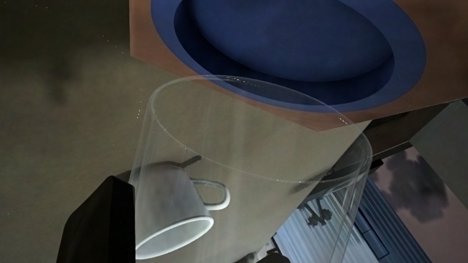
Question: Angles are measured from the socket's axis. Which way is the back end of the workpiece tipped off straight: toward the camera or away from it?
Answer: The back end is tipped toward the camera.

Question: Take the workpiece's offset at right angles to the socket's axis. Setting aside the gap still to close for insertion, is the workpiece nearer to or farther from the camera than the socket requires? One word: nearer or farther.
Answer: farther
